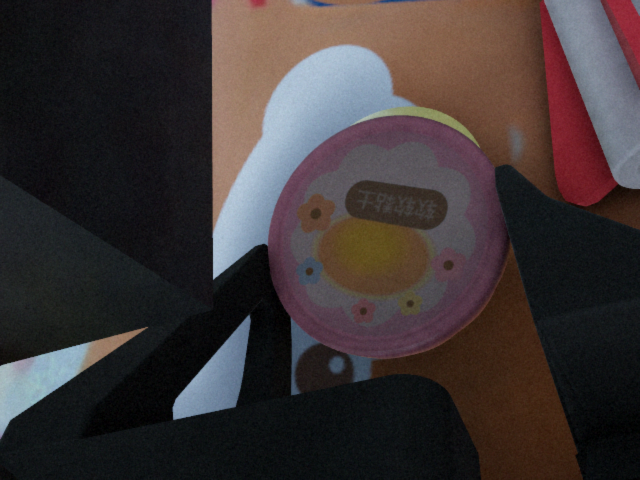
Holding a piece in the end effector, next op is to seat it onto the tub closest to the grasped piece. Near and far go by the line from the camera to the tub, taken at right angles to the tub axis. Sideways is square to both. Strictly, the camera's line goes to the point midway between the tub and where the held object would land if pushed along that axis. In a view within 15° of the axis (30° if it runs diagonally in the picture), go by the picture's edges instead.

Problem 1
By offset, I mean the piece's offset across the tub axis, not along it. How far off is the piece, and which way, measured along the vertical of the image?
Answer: 7.3 mm toward the bottom

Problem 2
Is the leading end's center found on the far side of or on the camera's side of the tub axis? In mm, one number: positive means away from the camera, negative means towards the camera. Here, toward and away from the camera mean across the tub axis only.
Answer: -12.9

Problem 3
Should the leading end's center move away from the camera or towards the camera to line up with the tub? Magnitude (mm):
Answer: Away, 12.9 mm

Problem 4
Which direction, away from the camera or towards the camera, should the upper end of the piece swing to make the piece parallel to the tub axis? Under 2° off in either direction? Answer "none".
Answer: Away

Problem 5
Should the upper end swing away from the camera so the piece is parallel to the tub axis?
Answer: Yes
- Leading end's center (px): (389, 239)
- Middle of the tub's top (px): (387, 196)
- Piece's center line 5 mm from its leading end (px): (382, 233)
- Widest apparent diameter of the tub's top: 204 px
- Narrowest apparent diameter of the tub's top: 170 px
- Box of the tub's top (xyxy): [298, 105, 488, 295]
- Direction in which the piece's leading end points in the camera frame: [0.41, 0.30, 0.86]
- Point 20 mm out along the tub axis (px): (354, 163)
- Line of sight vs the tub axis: 33°
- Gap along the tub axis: 6.4 mm
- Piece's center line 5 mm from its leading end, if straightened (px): (381, 232)
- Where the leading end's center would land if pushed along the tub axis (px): (399, 248)
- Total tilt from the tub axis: 4°
